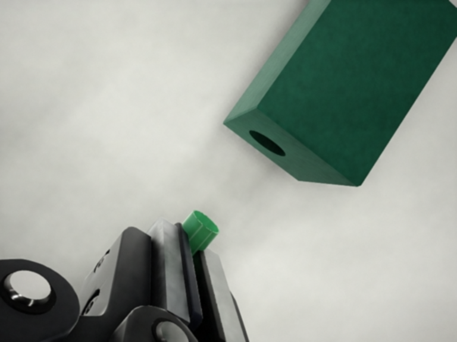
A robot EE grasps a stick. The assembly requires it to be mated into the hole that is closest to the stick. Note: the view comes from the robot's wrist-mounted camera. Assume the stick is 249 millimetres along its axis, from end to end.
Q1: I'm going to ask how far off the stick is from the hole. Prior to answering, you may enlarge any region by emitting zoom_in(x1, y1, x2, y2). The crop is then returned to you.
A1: zoom_in(170, 90, 350, 270)
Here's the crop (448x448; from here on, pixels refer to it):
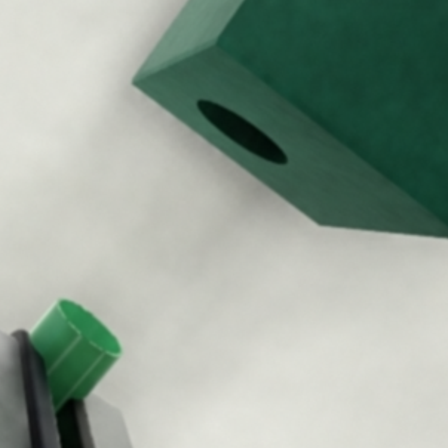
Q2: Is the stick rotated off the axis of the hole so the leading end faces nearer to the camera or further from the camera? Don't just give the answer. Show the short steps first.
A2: If it were straight, the stick would be seen about 91° from end-on
It's seen about 106° from end-on
Its tail end leans 106 - 91 = 15° further from the camera, so its leading end points nearer to the camera
=> nearer
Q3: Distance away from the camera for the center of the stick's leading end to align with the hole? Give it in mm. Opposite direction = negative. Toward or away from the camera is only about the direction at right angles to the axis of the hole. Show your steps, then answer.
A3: Leading end at (90, 326), hole at (241, 132)
Gap along the axis ≈ 22.9 mm
Pushed straight in, it lands at (227, 128)
Its miss has a component of 5.1 px further from the camera
Scale that way ≈ 2.42 px/mm
Offset = 5.1 / 2.42 = 2.1 mm
=> -2.1
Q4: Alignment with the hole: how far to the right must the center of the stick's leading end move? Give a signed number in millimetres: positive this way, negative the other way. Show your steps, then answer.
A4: Leading end at (90, 326), hole at (241, 132)
Gap along the axis ≈ 22.9 mm
Pushed straight in, it lands at (227, 128)
Its miss has a component of 14.1 px to the left
Scale that way ≈ 10.55 px/mm
Offset = 14.1 / 10.55 = 1.3 mm
=> +1.3
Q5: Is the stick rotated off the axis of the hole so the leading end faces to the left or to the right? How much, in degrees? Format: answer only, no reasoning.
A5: 6° right
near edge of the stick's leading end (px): (82, 336)
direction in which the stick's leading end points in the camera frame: [0.64, -0.75, -0.14]
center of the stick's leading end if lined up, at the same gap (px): (102, 335)
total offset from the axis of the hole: 2.5 mm
